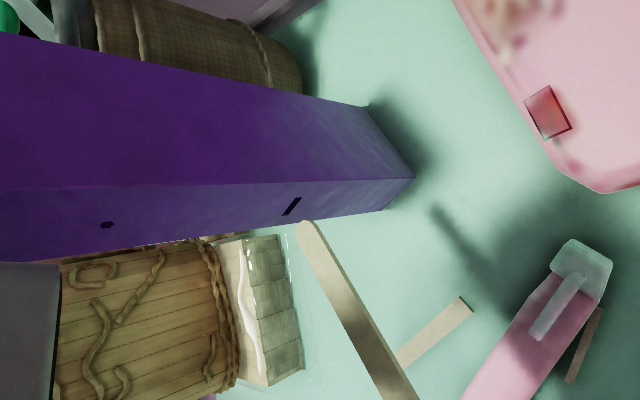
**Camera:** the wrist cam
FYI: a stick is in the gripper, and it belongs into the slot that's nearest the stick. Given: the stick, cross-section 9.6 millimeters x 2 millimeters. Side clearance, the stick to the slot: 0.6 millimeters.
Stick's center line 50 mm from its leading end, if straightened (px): (380, 367)
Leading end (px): (300, 222)
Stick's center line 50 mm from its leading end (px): (382, 366)
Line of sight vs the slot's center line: 65°
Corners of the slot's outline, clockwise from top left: (295, 197), (302, 197), (288, 215), (281, 215)
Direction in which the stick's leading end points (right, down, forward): [-0.48, -0.78, 0.40]
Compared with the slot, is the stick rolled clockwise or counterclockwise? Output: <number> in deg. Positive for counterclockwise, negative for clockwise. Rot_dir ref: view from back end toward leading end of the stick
-5
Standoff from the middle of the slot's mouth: 9 mm
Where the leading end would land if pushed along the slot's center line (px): (289, 201)
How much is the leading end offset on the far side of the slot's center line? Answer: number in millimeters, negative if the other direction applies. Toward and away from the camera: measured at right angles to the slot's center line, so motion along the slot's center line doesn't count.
-5
